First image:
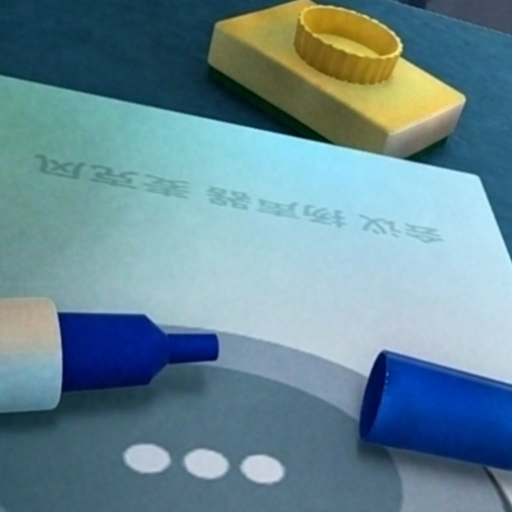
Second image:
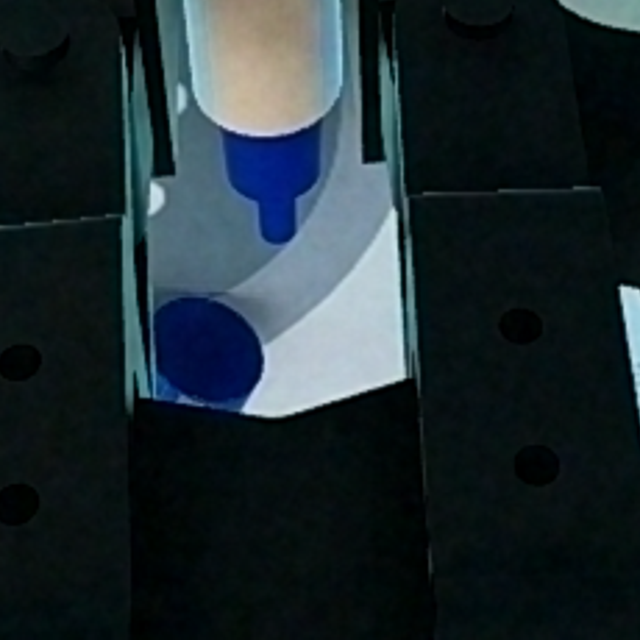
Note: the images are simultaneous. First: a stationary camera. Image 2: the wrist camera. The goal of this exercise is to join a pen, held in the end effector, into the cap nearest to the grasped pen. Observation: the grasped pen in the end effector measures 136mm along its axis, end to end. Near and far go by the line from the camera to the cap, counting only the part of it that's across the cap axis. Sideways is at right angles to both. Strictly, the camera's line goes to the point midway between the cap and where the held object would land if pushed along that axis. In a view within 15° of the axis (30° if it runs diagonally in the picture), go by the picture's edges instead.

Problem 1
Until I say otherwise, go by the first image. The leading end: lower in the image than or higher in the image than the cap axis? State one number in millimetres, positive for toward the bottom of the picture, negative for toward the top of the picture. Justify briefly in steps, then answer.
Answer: Leading end at (214, 347), cap at (372, 395)
Gap along the axis ≈ 24.3 mm
Pushed straight in, it lands at (376, 385)
Its miss has a component of 10.3 px toward the top of the picture
Scale that way ≈ 6.72 px/mm
Offset = 10.3 / 6.72 = 1.5 mm
=> -1.5

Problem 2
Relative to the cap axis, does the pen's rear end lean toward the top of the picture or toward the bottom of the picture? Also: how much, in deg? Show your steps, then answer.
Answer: Leading end at (214, 347)
20 mm back along its center line: (69, 352)
If it were straight, that would be at (72, 313)
The difference has a component of 38.6 px toward the bottom of the picture
At about 7.35 px/mm, that's 38.6 / 7.35 = 5.3 mm
Its rear end leans asin(5.3 / 20) = 15° that way, so its leading end points toward the top of the picture
=> 15° down

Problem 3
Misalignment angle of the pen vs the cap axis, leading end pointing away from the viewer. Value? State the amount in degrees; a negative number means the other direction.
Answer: 16

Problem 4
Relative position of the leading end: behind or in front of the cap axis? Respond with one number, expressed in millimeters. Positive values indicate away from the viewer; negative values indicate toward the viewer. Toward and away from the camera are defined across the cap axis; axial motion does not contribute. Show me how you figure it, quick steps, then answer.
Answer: The first image: leading end at (214, 347), cap at (372, 395)
The second image: leading end at (278, 229), cap at (205, 348)
Let g be the gap along the axis, d the offset away from the first image's camera, and s the offset downward in the first image
s ≈ -1.5 mm
In the first image it looks 23.6 mm out along the axis: 0.98 g + 0.19 d = 23.6
In the second image it looks 14.2 mm out along the axis: 0.64 g + 0.7 d + 0.31 s = 14.2
Solving: g = 24.3 mm, d = -1.3 mm
=> -1.3

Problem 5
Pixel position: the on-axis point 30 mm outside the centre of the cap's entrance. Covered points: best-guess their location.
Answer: (172, 347)

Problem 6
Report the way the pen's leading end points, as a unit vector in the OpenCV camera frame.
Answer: [0.88, -0.04, 0.47]

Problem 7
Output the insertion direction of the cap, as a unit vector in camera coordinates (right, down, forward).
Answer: [0.95, 0.23, 0.21]

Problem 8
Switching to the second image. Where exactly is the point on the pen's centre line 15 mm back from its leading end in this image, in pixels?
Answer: (271, 131)

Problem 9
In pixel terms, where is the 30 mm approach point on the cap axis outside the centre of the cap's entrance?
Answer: (295, 179)

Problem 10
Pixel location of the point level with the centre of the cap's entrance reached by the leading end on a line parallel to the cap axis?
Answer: (206, 364)

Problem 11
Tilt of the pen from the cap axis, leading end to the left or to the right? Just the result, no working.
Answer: right

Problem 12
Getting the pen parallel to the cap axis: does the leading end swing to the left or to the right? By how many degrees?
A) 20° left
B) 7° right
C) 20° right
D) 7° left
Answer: A

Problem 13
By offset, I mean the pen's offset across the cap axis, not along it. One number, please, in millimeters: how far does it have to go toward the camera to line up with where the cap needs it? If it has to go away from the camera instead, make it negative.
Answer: -1.8 mm

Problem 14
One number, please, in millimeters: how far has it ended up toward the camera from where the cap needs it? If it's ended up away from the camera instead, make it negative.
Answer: +1.8 mm
